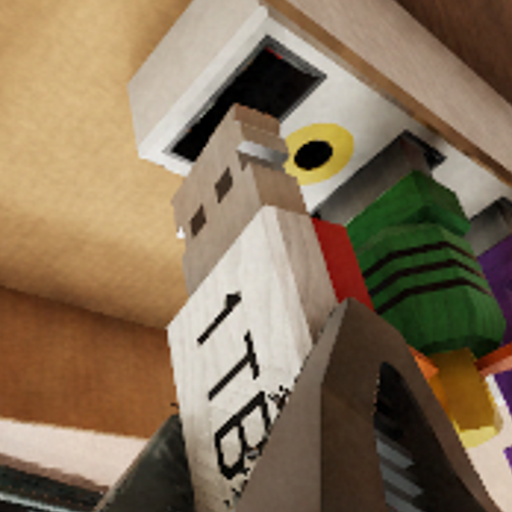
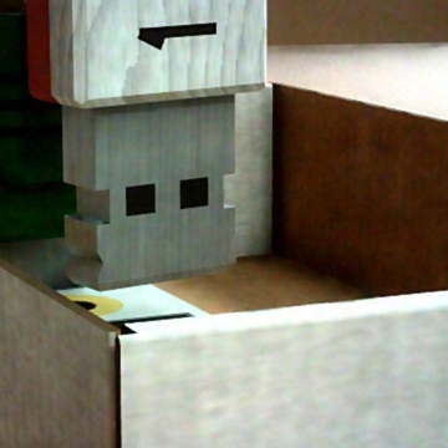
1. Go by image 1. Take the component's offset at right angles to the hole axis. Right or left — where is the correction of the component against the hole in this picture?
Right
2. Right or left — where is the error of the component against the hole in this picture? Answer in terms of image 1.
Left
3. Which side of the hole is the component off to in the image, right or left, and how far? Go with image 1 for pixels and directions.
Left, 8.0 mm
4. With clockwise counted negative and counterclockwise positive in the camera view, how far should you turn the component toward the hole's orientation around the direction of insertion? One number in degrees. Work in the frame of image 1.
-10°
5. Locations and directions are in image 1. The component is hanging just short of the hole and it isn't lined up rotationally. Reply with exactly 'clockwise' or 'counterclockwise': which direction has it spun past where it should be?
counterclockwise
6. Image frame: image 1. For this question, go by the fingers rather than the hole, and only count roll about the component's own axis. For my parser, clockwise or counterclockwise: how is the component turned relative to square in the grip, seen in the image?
counterclockwise
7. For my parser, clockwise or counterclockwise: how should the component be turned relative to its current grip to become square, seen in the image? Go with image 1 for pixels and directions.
clockwise
